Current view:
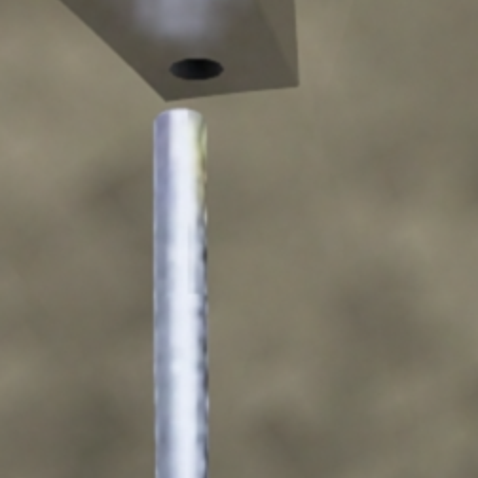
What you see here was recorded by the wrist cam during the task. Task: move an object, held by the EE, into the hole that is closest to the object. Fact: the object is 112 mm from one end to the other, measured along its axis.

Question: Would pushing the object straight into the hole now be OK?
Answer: Not yet. Move the object 2 mm right and 4 mm farther from the camera. Then guide it straight in.
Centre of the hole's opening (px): (196, 69)
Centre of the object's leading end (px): (179, 116)
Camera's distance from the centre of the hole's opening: 9.8 cm
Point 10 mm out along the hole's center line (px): (197, 139)
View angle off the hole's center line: 64°
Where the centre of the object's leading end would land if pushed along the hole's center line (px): (179, 56)
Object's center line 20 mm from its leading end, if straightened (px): (181, 274)
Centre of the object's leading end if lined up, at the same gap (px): (197, 127)
